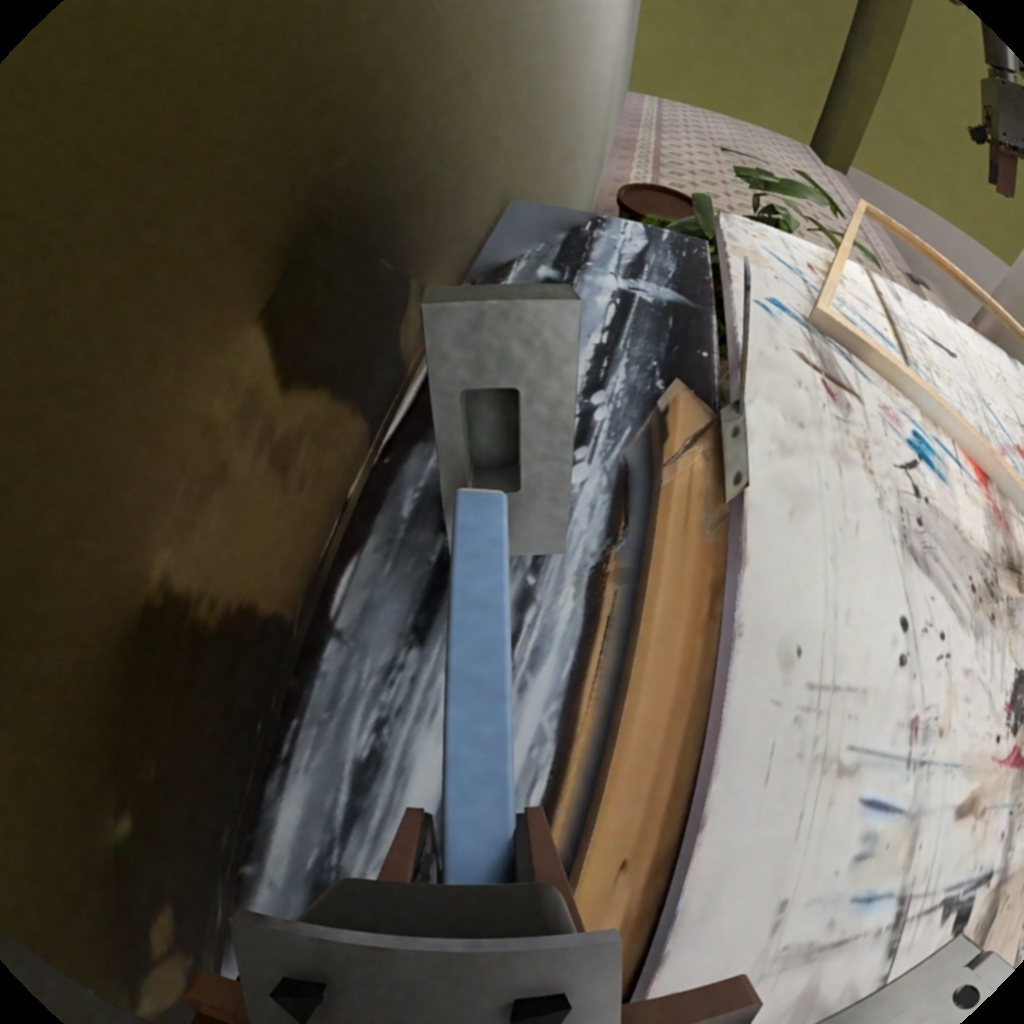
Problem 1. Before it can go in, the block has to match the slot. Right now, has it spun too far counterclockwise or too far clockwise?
clockwise
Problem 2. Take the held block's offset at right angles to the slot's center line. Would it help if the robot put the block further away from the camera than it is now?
No
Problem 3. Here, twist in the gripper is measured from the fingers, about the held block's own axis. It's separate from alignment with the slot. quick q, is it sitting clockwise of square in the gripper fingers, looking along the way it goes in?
yes
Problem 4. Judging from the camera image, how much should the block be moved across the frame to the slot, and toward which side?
4 mm toward the right
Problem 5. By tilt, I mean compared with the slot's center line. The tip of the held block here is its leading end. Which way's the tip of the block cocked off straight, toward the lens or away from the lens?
Toward
